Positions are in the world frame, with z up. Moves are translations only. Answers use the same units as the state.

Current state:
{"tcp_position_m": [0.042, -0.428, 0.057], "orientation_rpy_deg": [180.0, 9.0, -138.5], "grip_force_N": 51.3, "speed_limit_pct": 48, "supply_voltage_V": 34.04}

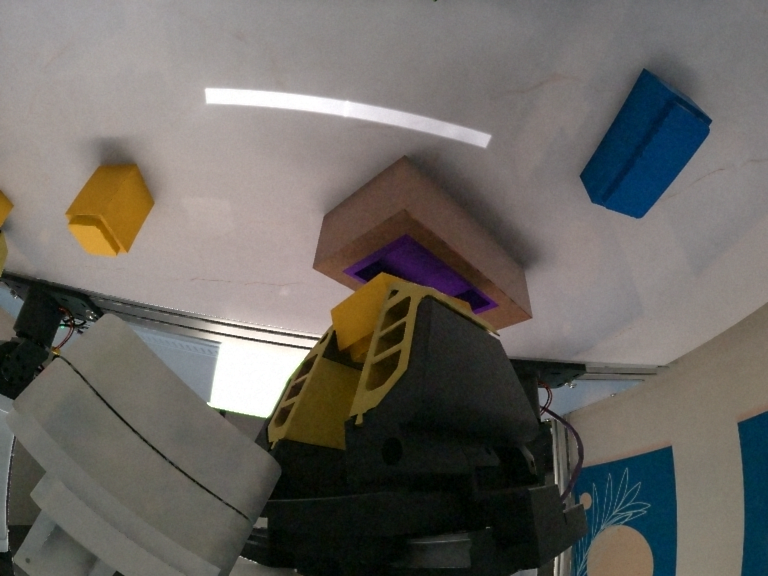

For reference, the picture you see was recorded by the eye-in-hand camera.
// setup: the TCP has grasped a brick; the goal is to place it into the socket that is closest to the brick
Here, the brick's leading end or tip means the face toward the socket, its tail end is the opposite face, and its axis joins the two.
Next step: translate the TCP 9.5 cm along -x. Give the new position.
[-0.053, -0.428, 0.057]
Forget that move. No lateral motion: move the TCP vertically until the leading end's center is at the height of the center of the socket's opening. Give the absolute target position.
[0.042, -0.428, 0.042]
